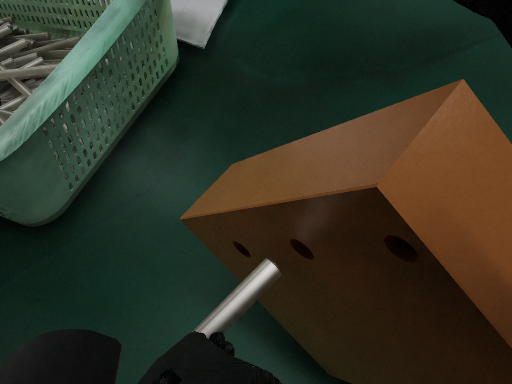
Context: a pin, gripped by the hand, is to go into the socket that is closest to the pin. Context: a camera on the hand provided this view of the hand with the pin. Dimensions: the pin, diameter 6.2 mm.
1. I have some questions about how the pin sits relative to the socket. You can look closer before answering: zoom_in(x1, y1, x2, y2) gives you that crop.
zoom_in(170, 220, 330, 380)
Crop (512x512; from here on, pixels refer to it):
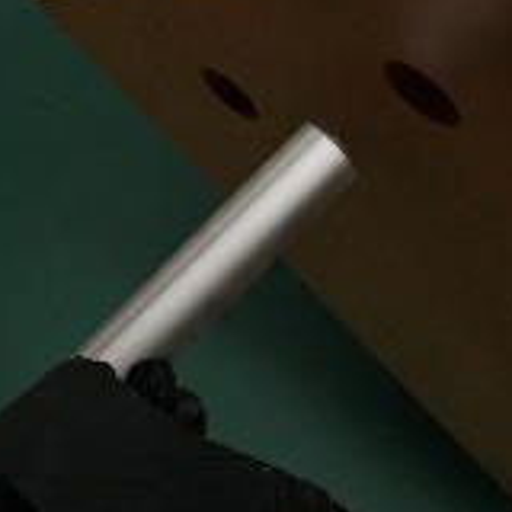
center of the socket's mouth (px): (421,93)
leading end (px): (337,143)
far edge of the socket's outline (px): (410,105)
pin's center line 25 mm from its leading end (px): (121,361)
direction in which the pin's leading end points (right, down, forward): [0.71, -0.68, 0.19]
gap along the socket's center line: 6.8 mm
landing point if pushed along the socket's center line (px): (386,85)
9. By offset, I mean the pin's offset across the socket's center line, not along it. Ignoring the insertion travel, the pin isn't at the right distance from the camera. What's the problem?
It's too far from the camera.
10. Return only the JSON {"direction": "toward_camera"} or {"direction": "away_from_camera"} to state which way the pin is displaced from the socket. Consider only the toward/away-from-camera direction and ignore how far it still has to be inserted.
{"direction": "away_from_camera"}
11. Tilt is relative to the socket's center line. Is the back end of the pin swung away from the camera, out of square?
Yes
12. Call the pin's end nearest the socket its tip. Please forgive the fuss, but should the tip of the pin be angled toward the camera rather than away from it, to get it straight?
No
